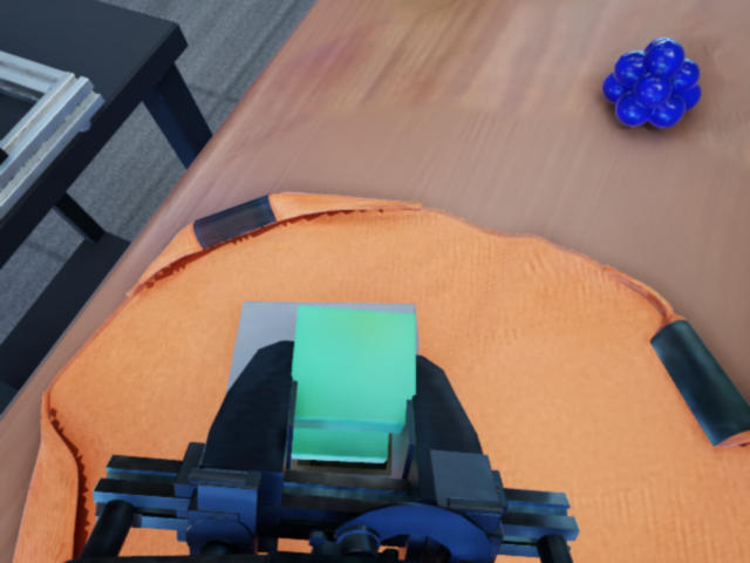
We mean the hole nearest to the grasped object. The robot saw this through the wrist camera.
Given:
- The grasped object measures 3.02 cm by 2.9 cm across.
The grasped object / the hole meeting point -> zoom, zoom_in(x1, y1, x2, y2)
zoom_in(200, 300, 420, 520)
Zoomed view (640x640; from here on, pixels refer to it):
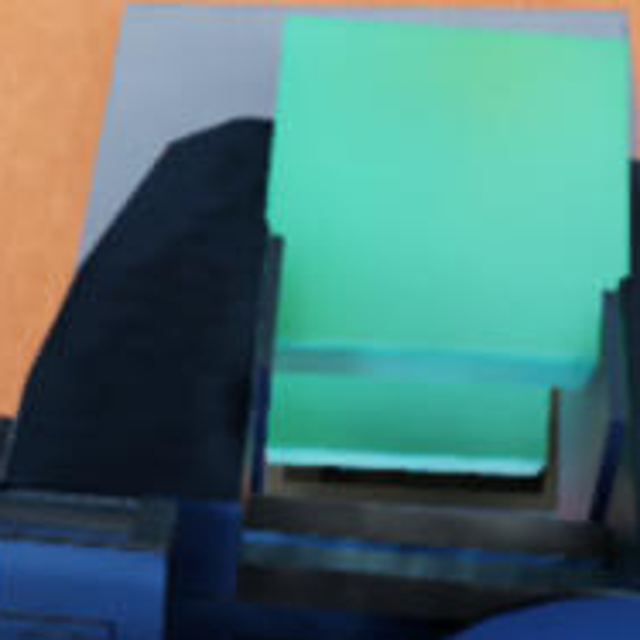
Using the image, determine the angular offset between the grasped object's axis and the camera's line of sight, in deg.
12.8°
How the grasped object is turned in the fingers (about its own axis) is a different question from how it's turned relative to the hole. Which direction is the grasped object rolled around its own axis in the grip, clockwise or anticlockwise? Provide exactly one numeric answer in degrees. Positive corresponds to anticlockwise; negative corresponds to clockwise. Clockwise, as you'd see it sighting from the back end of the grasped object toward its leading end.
+2.1
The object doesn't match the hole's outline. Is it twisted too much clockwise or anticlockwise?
anticlockwise
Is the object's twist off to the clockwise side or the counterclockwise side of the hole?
counterclockwise
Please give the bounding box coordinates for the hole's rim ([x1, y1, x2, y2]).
[282, 237, 556, 495]
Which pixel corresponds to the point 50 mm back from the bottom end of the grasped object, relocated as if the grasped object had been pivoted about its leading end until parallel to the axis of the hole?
(318, 205)
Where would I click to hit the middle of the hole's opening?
(422, 360)
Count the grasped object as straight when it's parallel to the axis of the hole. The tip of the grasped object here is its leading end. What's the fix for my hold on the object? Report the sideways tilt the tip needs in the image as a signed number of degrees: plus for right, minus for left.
12.8°
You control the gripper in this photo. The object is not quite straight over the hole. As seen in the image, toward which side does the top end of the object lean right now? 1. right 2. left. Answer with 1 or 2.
1
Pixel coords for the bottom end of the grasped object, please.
(410, 340)
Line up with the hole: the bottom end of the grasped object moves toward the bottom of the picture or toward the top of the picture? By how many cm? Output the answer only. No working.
down, 0.02 cm
